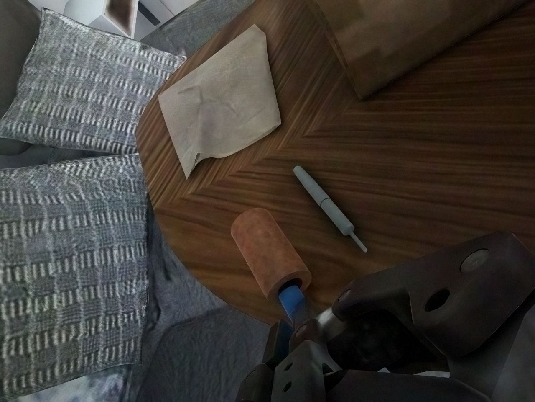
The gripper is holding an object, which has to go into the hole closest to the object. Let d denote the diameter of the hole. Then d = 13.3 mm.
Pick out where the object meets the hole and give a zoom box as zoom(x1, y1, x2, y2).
zoom(240, 240, 340, 340)
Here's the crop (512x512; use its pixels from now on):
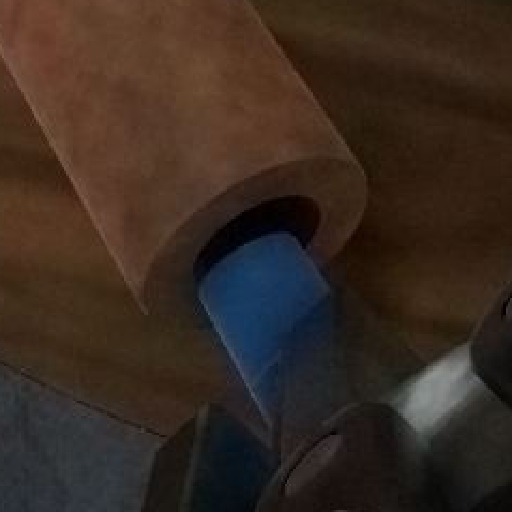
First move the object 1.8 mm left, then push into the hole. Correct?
No. That move goes the wrong way. Swing the object's rear end 7° towards the camera, pivoting on its leading end. Move the object 1.8 mm right. Then slide it straight in.
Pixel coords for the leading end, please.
(246, 265)
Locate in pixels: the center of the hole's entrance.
(257, 245)
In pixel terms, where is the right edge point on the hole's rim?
(319, 206)
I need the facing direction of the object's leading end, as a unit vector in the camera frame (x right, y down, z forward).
[-0.47, -0.69, 0.55]
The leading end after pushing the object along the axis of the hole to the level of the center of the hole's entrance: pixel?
(240, 255)
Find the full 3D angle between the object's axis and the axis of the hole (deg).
7
